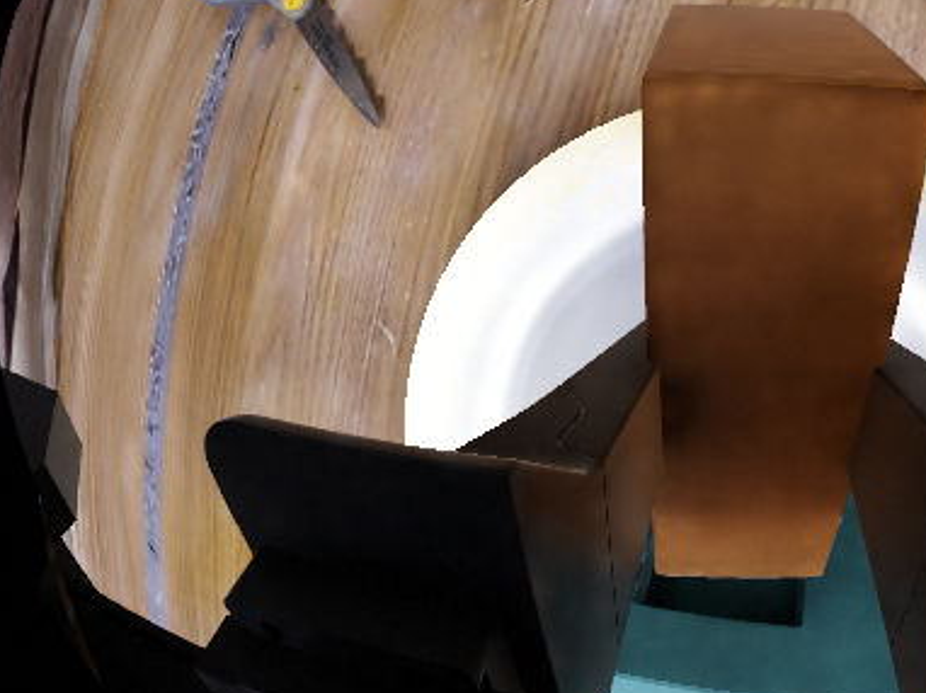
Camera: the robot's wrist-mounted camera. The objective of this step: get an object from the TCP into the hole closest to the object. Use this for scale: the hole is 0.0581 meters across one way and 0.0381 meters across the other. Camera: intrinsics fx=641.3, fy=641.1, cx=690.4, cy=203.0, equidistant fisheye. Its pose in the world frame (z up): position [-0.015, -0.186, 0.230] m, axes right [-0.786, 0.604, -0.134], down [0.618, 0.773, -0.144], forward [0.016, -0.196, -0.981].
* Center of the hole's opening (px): [734, 517]
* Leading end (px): [737, 481]
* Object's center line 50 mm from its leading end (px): [754, 308]
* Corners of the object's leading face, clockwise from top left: [671, 399], [800, 402], [822, 579], [655, 577]
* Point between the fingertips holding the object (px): [742, 342]
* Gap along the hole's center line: 17.3 mm
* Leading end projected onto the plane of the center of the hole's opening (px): [733, 523]
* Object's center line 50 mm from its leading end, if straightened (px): [755, 308]
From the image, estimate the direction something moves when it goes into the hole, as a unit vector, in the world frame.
[0.57, 0.59, -0.57]
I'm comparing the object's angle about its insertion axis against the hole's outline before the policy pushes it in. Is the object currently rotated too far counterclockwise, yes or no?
Yes.
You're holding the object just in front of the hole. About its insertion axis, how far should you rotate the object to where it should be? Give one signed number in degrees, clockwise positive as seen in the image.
+8°
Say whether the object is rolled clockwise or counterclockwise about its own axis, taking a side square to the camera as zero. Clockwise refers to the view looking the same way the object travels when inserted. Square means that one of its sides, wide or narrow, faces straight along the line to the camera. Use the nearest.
Counterclockwise
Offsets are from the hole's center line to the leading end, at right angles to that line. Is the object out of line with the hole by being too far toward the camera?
Yes
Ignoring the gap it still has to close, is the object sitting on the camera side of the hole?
Yes
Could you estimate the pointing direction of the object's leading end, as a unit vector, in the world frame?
[0.57, 0.59, -0.57]
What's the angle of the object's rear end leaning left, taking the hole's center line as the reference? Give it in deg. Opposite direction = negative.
0
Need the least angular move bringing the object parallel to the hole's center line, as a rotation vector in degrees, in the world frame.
[0, 0, 0]
